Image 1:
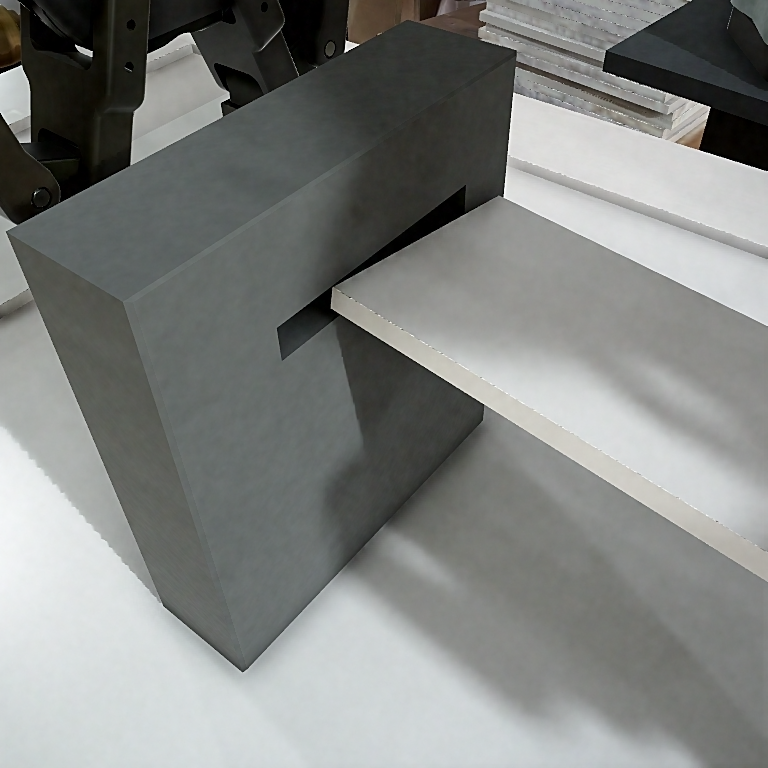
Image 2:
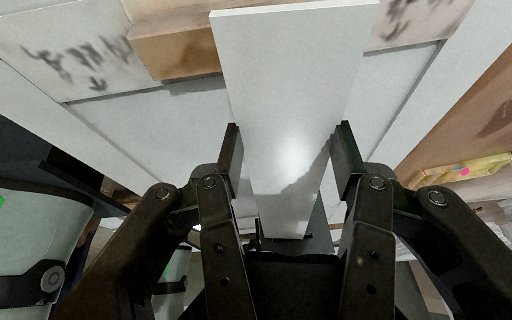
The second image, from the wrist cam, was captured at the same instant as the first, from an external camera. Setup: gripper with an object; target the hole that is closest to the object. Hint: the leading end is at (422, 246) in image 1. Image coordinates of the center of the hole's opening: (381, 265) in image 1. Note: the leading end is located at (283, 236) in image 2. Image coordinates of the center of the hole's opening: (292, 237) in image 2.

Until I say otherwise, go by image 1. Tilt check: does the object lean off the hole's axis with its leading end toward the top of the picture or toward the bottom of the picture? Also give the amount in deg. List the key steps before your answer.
Leading end at (422, 246)
50 mm back along its center line: (642, 367)
If it were straight, that would be at (652, 347)
The difference has a component of 22.1 px toward the bottom of the picture
At about 5.78 px/mm, that's 22.1 / 5.78 = 3.8 mm
Its rear end leans asin(3.8 / 50) = 4° that way, so its leading end points toward the top of the picture
=> 4° up
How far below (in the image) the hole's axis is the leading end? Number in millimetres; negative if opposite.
-6.7
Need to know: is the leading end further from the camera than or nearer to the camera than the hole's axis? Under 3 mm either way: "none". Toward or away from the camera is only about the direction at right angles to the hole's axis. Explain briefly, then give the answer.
Leading end at (422, 246), hole at (381, 265)
Gap along the axis ≈ 1.0 mm
Pushed straight in, it lands at (418, 244)
Its miss has a component of 25.4 px further from the camera
Scale that way ≈ 2.52 px/mm
Offset = 25.4 / 2.52 = 10.1 mm
=> Further
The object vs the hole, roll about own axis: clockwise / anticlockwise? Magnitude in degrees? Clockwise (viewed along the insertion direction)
8° clockwise
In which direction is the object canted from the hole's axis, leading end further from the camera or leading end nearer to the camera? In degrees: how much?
1° nearer
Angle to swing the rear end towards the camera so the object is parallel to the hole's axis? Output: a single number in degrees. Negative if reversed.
1
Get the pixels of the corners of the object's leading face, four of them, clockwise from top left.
(332, 286), (498, 195), (494, 214), (330, 308)
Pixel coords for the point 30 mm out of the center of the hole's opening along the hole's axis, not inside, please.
(513, 327)
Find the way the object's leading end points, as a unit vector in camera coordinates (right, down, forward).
[-0.76, -0.50, 0.42]
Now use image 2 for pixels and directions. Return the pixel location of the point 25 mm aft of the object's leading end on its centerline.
(283, 231)
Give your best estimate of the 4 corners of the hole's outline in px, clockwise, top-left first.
(272, 236), (311, 232), (312, 238), (272, 242)
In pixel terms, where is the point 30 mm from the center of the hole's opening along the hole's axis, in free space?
(292, 233)
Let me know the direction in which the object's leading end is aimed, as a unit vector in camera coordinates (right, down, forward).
[0.10, 0.55, 0.83]
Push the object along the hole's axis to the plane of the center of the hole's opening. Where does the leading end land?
(283, 236)
